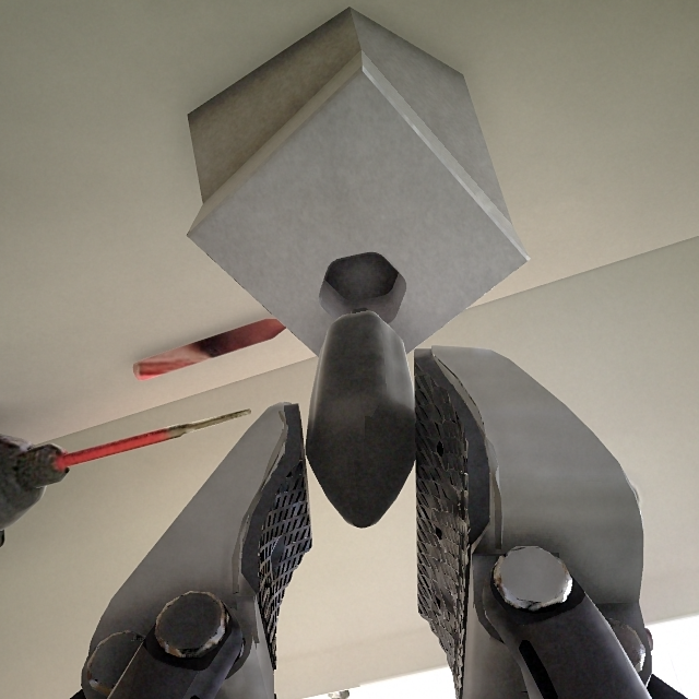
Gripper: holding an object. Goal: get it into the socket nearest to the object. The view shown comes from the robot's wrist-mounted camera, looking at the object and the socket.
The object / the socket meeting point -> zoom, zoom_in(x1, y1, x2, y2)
zoom_in(170, 200, 550, 580)
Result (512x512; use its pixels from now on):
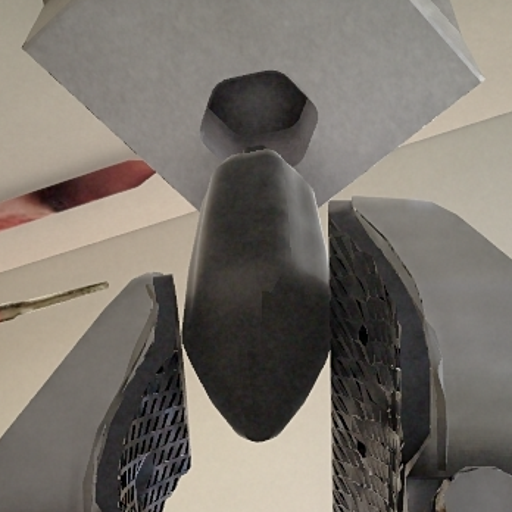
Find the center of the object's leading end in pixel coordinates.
[257, 159]
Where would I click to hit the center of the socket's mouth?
[258, 124]
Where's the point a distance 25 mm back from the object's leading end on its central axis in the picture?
[257, 257]
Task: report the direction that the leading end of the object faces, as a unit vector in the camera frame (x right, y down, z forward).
[0.01, -0.57, 0.83]
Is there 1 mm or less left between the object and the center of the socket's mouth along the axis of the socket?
no
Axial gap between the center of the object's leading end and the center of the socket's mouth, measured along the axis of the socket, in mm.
7 mm
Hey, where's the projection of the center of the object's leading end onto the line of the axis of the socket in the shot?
[259, 142]
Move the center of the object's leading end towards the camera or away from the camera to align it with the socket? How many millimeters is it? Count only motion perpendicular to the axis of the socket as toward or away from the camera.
3 mm towards
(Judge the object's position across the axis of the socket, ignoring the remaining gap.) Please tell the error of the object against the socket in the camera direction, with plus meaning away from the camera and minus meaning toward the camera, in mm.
+3 mm
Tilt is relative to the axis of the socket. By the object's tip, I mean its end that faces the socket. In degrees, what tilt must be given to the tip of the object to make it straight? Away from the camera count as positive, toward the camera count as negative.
+5°
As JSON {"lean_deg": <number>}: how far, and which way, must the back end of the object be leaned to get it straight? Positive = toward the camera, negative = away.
{"lean_deg": 5}
